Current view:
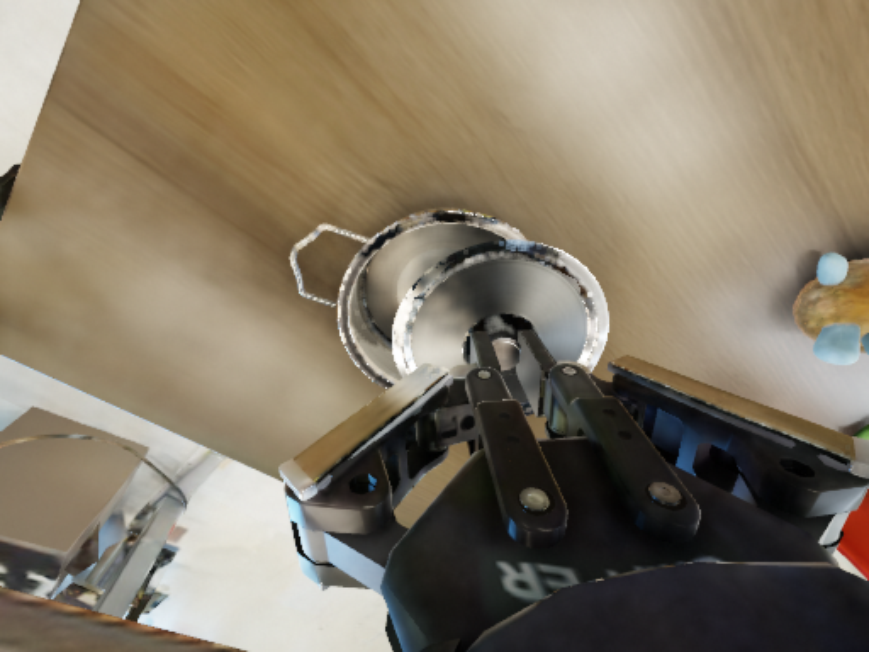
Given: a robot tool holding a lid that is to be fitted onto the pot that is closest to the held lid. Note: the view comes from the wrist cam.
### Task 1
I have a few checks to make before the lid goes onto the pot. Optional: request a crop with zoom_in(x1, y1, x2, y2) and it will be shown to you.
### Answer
zoom_in(240, 120, 770, 650)
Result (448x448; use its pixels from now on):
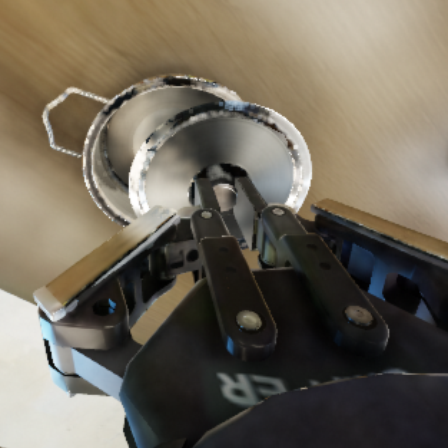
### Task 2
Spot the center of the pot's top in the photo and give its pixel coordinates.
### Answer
(175, 169)
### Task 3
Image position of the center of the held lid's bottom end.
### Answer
(218, 186)
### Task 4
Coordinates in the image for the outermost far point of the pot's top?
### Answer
(195, 237)
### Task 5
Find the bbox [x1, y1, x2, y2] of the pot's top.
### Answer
[82, 76, 267, 239]
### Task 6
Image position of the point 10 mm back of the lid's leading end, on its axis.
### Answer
(222, 197)
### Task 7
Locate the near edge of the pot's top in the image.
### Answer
(149, 79)
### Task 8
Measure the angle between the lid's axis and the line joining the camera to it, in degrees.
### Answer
35°
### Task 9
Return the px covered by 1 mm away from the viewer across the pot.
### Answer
1.6
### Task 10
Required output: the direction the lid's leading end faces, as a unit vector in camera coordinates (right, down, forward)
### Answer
[-0.03, -0.52, 0.85]
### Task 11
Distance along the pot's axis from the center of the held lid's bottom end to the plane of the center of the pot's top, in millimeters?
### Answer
4 mm
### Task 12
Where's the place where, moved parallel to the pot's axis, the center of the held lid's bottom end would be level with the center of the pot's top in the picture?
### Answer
(217, 182)
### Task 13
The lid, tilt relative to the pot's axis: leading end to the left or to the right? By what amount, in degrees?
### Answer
Right, 1°
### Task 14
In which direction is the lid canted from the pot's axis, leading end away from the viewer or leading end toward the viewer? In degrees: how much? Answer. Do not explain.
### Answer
0°
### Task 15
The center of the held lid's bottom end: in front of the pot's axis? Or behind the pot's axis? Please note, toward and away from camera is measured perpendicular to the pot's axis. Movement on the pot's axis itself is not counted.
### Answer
Behind
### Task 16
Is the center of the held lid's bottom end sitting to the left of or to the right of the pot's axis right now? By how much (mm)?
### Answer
Right, 20 mm
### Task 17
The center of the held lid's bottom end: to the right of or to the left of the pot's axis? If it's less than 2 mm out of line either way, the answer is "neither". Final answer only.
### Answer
Right
